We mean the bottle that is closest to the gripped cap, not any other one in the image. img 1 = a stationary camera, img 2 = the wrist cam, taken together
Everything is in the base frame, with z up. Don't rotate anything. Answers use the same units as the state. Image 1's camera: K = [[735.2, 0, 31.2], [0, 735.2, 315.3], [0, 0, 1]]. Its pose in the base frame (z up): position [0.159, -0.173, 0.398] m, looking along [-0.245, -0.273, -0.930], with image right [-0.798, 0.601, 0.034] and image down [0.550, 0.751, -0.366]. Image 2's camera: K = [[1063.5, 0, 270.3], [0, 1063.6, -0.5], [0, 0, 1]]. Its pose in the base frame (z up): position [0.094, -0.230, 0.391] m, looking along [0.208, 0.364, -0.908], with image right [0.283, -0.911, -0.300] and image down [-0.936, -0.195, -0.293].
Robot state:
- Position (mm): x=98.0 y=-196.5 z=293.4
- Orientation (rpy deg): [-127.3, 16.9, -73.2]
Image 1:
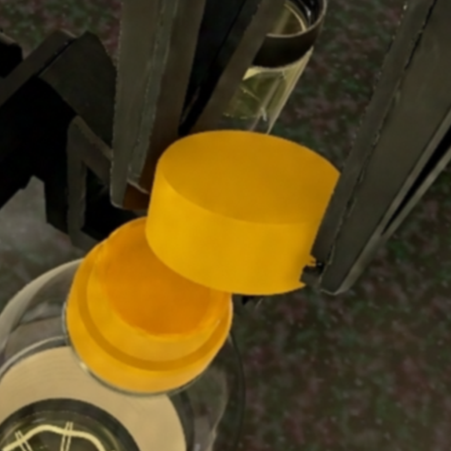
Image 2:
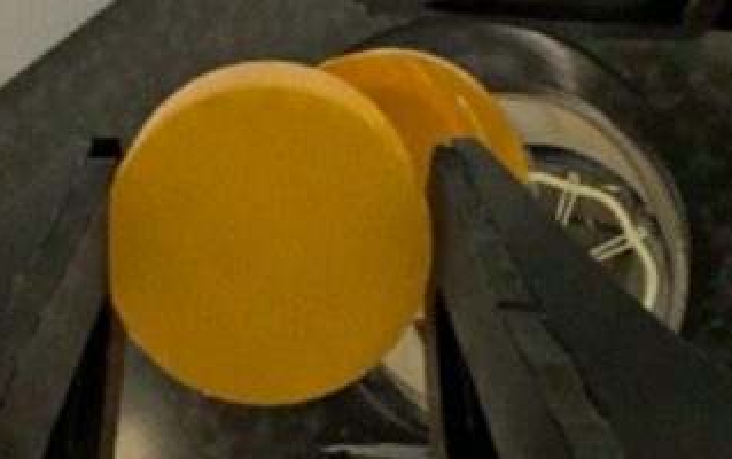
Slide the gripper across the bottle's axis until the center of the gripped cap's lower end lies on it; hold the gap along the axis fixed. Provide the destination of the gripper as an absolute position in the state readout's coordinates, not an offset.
x=105.8 y=-201.2 z=293.4
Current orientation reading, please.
[-127.3, 16.9, -73.2]
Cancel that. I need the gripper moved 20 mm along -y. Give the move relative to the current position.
x=0.0 y=-20.0 z=0.0
